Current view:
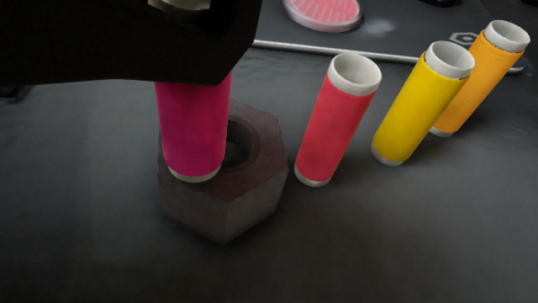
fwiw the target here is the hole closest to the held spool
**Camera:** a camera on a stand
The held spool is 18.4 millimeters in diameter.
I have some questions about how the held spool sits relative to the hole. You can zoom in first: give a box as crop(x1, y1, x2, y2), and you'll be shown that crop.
crop(50, 0, 340, 290)
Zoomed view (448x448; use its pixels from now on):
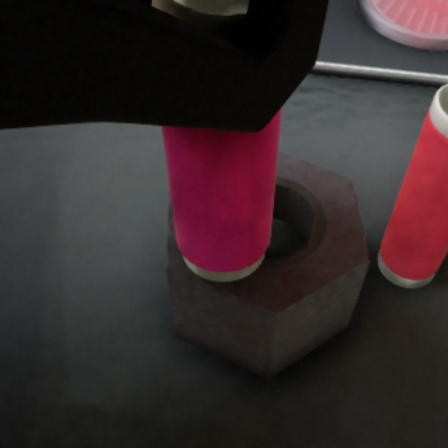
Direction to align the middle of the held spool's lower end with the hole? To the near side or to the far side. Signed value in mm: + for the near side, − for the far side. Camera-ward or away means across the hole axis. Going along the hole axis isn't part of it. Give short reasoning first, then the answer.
Bottom at [224, 248], hole at [267, 218]
Gap along the axis ≈ 0.9 mm
Pushed straight in, it lands at [224, 251]
Its miss has a component of 34.5 px to the near side
Scale that way ≈ 3.67 px/mm
Offset = 34.5 / 3.67 = 9.4 mm
Answer: -9.4
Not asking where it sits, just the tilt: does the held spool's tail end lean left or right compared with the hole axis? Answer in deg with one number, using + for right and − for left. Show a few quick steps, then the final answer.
Bottom at [224, 248]
50 mm back along its center line: [220, 32]
If it were straight, that would be at [222, 32]
The difference has a component of 2.0 px left
At about 7.46 px/mm, that's 2.0 / 7.46 = 0.3 mm
Its tail end leans asin(0.3 / 50) = 0° that way
Answer: 0
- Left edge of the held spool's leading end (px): [182, 247]
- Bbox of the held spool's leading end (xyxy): [182, 217, 265, 283]
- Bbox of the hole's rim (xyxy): [218, 183, 315, 257]
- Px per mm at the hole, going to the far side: 3.5
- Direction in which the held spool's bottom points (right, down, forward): [-0.15, 0.61, 0.77]
